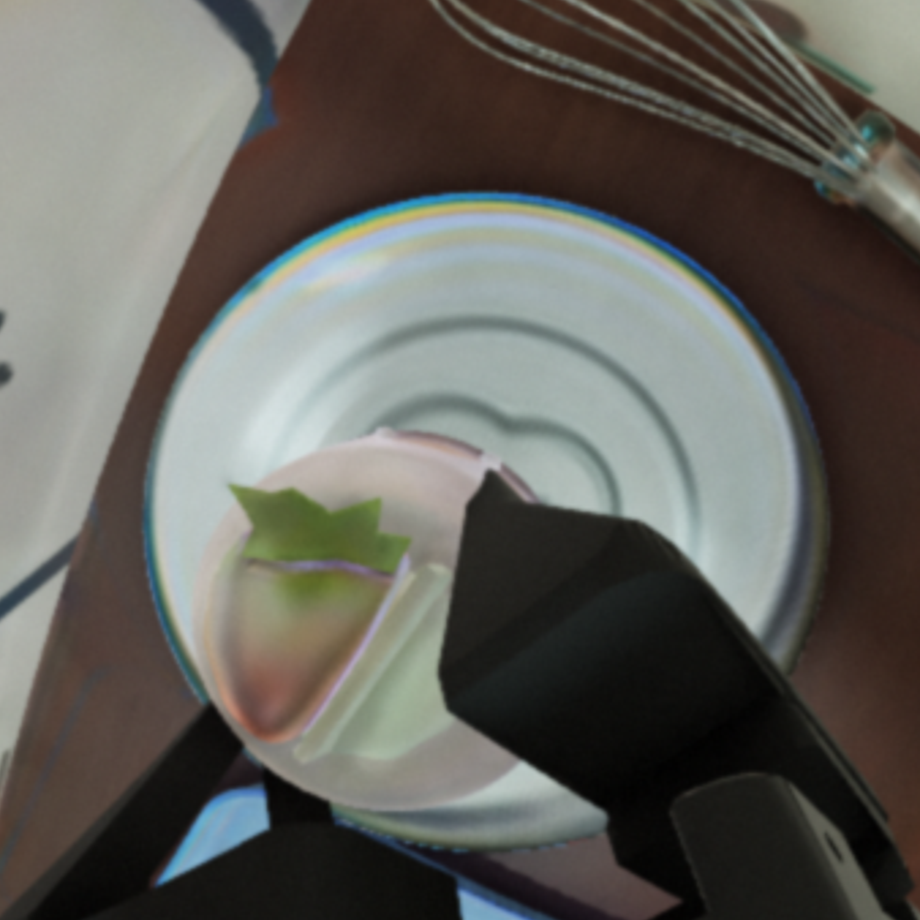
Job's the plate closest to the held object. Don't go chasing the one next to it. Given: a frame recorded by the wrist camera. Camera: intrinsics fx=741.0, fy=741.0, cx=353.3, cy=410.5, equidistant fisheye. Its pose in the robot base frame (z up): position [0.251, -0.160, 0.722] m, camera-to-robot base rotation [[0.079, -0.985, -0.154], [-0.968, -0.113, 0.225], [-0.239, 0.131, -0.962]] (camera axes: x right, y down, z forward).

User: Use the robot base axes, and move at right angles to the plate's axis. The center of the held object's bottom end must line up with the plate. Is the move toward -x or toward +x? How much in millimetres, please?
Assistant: 13.0 mm -x
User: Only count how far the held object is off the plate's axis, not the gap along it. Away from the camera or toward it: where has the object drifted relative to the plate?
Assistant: Toward it
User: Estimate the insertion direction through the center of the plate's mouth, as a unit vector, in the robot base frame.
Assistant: [0.00, 0.00, -1.00]
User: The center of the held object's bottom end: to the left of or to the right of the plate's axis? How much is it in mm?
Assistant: 13.5 mm left
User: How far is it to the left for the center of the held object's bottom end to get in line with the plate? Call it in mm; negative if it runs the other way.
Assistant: -13.5
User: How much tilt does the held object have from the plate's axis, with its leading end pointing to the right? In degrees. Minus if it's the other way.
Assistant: 3
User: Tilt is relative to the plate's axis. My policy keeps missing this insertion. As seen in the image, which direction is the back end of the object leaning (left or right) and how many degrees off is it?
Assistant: Left, 3 degrees
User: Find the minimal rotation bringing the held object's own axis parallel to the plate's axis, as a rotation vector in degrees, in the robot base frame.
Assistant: [2, -2, 0]
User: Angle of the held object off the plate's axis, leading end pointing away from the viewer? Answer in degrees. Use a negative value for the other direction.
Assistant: 1
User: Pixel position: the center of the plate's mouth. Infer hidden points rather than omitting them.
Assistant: [474, 571]
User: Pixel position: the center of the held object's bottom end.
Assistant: [406, 590]
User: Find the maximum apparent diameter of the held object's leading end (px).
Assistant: 317
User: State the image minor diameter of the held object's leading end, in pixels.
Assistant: 293
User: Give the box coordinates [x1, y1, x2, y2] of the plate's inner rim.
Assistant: [150, 201, 821, 847]
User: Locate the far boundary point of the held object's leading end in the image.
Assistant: [361, 720]
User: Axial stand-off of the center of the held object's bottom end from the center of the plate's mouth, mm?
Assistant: 52.1 mm
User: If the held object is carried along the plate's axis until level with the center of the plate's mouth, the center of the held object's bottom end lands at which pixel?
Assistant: [439, 521]
